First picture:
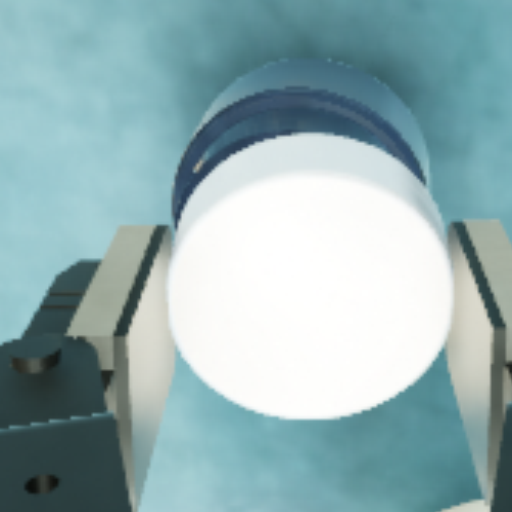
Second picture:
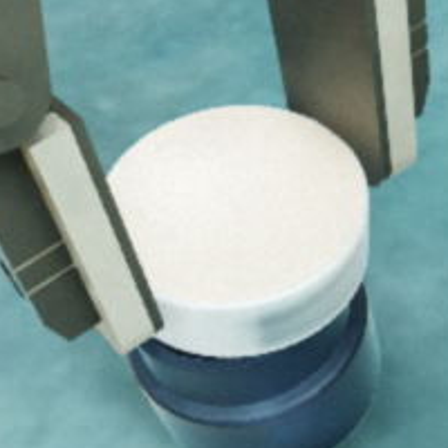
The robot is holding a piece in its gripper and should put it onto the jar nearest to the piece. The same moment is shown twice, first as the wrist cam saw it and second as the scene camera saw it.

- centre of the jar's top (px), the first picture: x=292, y=244
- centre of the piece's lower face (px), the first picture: x=311, y=257
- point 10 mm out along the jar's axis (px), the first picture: x=284, y=274
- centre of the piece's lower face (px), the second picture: x=237, y=248
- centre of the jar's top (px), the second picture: x=225, y=273
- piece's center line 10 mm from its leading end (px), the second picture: x=230, y=205
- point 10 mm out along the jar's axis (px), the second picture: x=209, y=232
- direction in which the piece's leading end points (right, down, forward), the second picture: [0.15, 0.63, 0.76]
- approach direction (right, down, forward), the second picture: [0.28, 0.63, 0.73]
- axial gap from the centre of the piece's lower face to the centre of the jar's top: 4 mm
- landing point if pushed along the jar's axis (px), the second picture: x=242, y=262
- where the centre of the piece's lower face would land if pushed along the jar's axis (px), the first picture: x=313, y=246
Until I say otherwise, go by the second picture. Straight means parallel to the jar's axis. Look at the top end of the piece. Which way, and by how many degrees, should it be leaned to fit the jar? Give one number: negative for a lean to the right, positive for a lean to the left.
+7°
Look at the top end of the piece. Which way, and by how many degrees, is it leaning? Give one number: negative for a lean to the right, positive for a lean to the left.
-7°
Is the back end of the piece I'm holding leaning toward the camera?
Yes.
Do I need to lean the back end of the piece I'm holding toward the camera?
No.
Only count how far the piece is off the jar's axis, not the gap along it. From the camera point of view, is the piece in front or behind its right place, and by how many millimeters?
Behind, 1 mm
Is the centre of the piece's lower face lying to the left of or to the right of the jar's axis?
right
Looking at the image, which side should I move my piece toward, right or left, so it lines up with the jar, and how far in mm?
Left, 3 mm
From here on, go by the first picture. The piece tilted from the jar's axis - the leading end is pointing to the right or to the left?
left
